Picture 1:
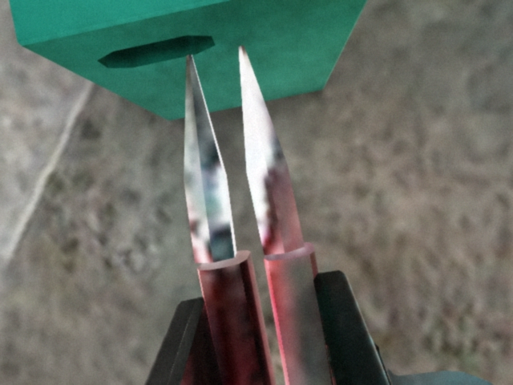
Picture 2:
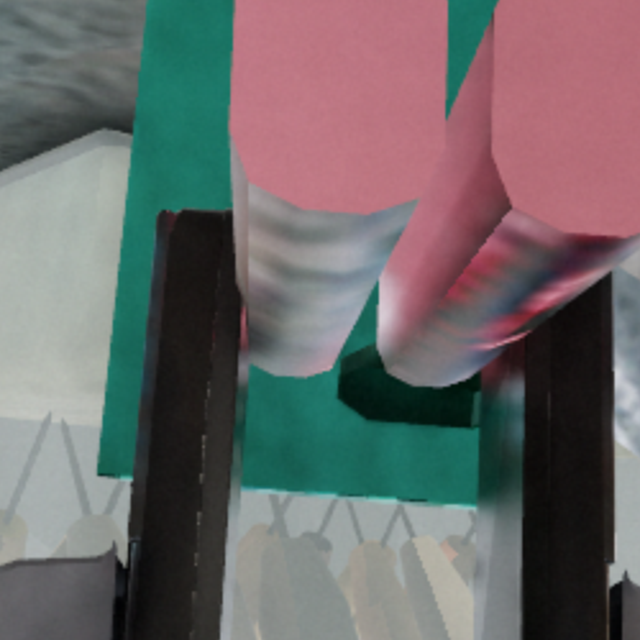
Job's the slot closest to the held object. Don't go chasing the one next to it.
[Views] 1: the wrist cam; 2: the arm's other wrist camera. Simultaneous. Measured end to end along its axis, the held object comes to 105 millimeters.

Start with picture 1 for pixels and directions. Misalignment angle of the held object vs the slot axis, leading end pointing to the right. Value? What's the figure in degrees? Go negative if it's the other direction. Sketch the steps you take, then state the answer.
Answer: Leading end at (214, 50)
50 mm back along its center line: (259, 296)
If it were straight, that would be at (261, 297)
The difference has a component of 1.3 px to the left
At about 4.94 px/mm, that's 1.3 / 4.94 = 0.3 mm
Its rear end leans asin(0.3 / 50) = 0° that way
Answer: 0
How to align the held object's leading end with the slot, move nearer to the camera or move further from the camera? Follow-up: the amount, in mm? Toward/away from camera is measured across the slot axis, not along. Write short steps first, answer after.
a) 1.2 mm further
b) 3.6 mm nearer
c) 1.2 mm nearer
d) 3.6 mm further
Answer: Leading end at (214, 50), slot at (157, 52)
Gap along the axis ≈ 0.7 mm
Pushed straight in, it lands at (214, 46)
Its miss has a component of 2.2 px further from the camera
Scale that way ≈ 1.88 px/mm
Offset = 2.2 / 1.88 = 1.2 mm
Answer: c
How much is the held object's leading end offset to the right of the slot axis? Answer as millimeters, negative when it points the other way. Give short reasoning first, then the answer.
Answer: Leading end at (214, 50), slot at (157, 52)
Gap along the axis ≈ 0.7 mm
Pushed straight in, it lands at (214, 46)
Its miss has a component of 56.7 px to the right
Scale that way ≈ 5.18 px/mm
Offset = 56.7 / 5.18 = 10.9 mm
Answer: 10.9
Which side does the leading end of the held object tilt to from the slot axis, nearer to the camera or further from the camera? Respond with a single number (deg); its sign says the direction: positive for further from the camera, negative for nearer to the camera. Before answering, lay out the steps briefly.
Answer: If it were straight, the held object would be seen about 71° from end-on
It's seen about 72° from end-on
Its rear end leans 72 - 71 = 1° further from the camera, so its leading end points nearer to the camera
Answer: -1
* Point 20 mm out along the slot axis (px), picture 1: (177, 155)
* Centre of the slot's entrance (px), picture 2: (425, 385)
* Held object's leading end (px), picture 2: (344, 353)
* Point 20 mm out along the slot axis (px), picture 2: (446, 368)
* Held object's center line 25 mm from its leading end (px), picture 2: (360, 323)
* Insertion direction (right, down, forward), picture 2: [-0.09, 0.11, 0.99]
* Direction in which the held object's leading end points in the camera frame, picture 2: [-0.10, 0.13, 0.99]
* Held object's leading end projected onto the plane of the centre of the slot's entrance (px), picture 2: (344, 353)
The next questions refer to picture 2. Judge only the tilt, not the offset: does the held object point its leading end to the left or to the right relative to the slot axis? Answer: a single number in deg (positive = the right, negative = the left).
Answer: 0
